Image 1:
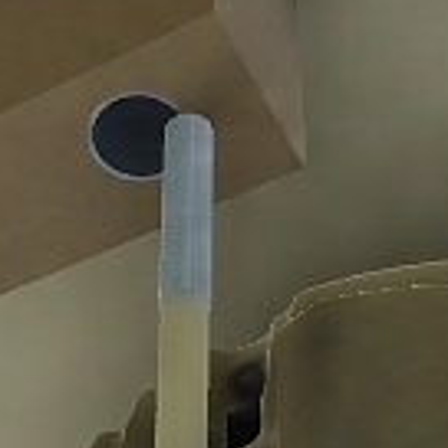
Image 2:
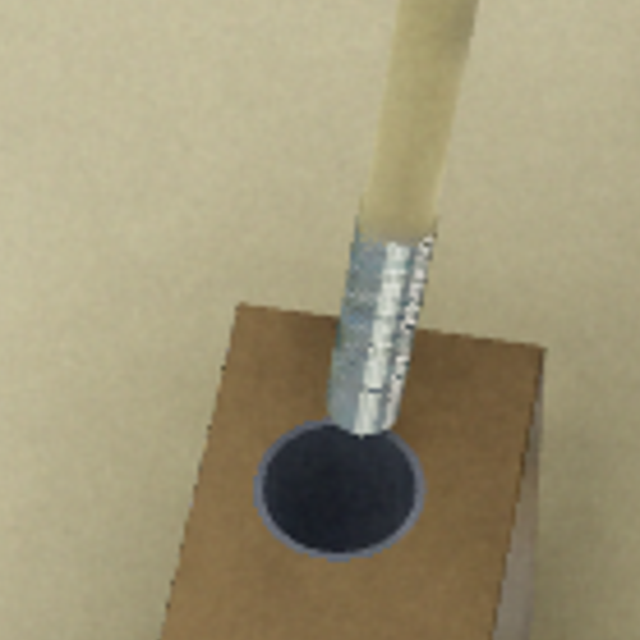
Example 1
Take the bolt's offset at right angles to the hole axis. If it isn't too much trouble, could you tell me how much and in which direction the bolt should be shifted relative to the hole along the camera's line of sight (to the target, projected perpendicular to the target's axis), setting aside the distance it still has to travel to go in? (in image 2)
5 mm toward the camera

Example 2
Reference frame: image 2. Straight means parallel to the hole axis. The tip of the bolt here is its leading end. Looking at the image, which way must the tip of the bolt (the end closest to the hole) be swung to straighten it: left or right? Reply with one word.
right

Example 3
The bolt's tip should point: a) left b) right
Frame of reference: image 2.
b

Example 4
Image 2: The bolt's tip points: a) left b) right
a

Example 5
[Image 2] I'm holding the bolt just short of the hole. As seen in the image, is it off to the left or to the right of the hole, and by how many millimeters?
To the right, 2 mm

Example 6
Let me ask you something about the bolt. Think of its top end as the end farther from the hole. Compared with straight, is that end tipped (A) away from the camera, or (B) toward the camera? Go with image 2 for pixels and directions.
B

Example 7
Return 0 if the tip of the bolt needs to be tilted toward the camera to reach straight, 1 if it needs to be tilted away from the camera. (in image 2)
0
